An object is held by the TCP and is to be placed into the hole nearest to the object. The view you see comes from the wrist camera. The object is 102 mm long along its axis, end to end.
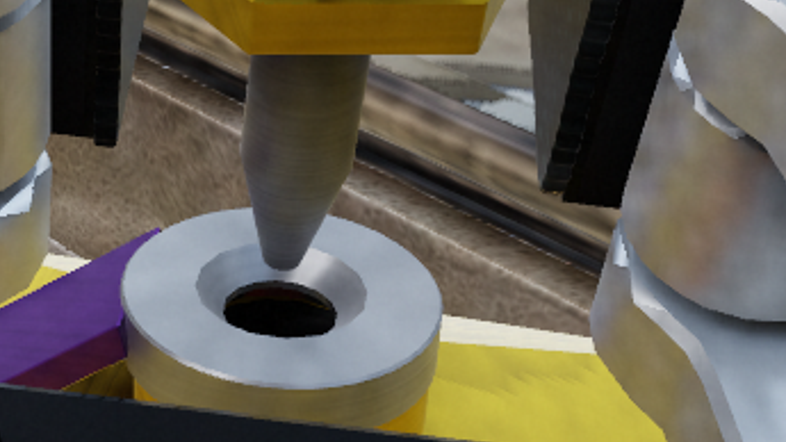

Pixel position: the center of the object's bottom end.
(281, 257)

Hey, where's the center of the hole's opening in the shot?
(281, 288)

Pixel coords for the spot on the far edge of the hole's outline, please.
(284, 246)

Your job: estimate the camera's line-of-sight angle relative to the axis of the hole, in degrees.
57 degrees

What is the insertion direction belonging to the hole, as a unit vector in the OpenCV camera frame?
[-0.04, 0.93, 0.37]

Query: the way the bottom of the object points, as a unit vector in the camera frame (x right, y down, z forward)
[-0.07, 0.85, 0.52]

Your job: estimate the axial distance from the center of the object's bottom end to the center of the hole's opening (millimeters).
4 mm

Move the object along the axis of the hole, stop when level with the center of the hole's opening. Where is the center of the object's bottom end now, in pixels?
(278, 298)

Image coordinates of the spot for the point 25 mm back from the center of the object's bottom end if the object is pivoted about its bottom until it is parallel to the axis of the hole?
(299, 6)

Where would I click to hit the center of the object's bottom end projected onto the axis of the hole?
(284, 247)

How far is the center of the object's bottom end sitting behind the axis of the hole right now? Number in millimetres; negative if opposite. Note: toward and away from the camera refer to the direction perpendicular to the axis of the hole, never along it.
-2

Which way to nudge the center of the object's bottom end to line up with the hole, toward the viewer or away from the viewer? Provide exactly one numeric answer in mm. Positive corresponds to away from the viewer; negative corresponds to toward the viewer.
+2

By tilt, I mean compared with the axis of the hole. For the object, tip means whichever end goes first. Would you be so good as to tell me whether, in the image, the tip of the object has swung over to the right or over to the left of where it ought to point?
It has swung 3° over to the left.

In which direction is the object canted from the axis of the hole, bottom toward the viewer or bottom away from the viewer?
away

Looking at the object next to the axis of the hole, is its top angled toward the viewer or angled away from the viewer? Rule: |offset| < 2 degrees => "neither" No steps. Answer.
toward

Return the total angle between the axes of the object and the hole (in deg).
10 degrees
